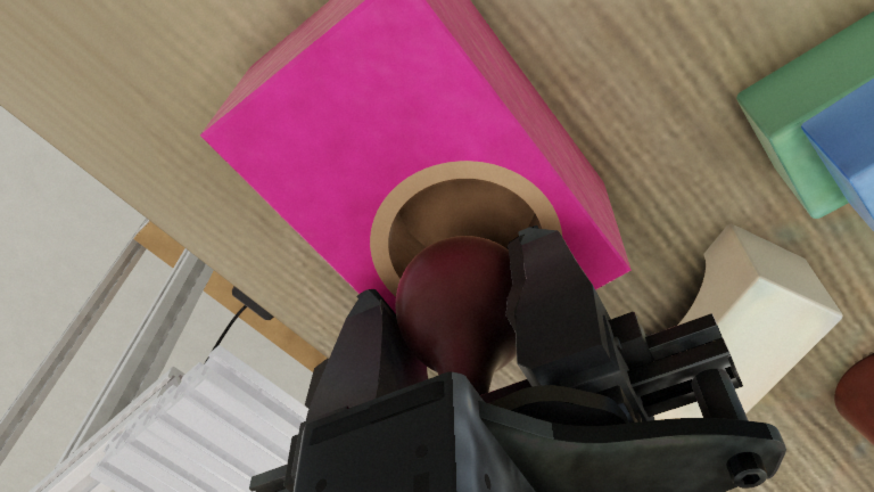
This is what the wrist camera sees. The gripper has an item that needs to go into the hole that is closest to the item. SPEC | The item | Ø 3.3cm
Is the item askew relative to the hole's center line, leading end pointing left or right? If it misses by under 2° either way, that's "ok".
ok

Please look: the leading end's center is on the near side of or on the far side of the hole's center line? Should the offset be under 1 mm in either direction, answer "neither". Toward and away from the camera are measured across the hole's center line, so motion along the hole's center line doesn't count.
far side

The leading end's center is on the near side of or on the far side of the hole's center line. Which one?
far side

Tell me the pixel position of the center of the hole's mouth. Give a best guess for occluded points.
x=465, y=247

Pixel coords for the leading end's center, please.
x=465, y=284

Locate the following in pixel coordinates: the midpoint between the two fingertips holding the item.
x=464, y=291

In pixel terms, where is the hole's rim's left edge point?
x=388, y=246

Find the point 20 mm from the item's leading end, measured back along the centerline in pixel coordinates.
x=465, y=335

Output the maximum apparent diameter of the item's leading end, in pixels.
120

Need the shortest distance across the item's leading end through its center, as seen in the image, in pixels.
98

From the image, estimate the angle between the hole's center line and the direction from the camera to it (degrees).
33

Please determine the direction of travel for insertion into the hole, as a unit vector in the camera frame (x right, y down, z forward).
[0.04, -0.54, 0.84]

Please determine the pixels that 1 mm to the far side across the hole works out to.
3.5

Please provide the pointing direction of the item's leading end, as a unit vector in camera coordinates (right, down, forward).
[0.03, -0.53, 0.85]

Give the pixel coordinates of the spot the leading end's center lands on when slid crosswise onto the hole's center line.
x=465, y=254

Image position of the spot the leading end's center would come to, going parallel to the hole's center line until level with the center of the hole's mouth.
x=465, y=277
